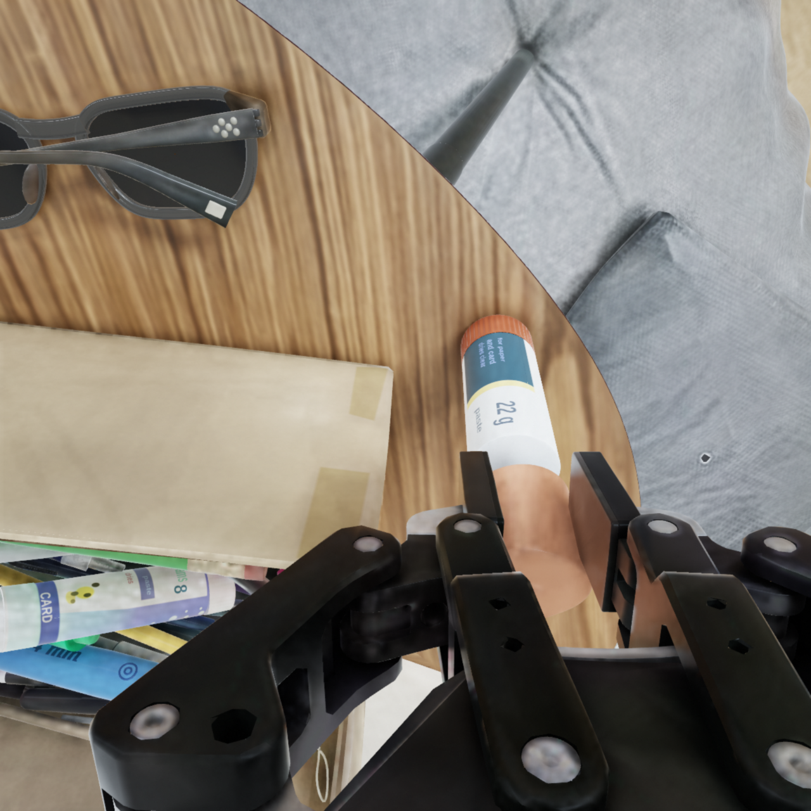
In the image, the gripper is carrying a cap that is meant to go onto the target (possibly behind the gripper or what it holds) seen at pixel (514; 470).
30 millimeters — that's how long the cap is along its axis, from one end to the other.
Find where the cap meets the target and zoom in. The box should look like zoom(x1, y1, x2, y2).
zoom(360, 370, 650, 660)
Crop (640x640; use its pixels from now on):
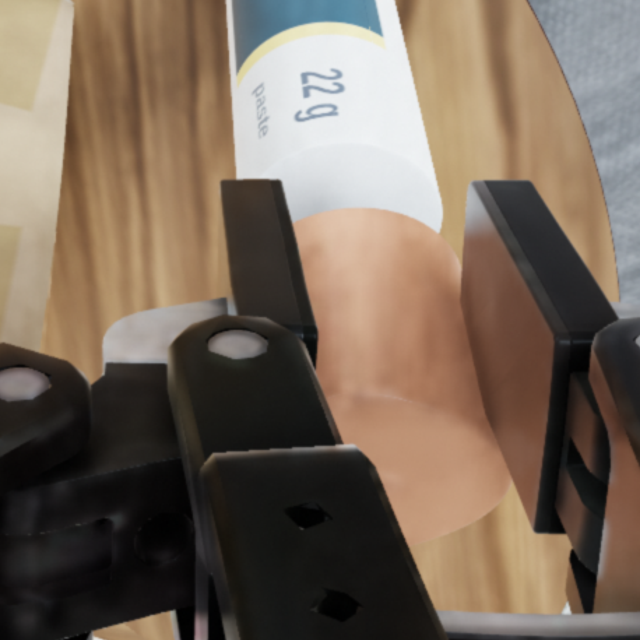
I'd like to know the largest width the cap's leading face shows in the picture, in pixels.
225
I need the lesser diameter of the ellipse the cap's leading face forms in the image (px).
163
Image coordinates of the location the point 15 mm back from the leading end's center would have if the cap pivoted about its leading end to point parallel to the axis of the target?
(362, 381)
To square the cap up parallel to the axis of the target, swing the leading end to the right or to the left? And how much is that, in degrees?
1° right
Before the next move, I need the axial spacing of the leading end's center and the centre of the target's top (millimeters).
15
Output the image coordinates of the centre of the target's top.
(340, 222)
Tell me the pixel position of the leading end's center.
(350, 291)
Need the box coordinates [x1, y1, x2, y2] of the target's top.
[240, 143, 443, 296]
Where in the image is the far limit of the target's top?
(350, 295)
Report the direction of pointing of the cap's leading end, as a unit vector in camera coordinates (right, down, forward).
[0.02, -0.57, 0.82]
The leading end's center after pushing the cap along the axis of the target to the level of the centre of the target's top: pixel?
(338, 211)
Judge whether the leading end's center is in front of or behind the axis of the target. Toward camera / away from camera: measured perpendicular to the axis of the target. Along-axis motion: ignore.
in front
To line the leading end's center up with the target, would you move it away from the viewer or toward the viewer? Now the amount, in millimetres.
2 mm away
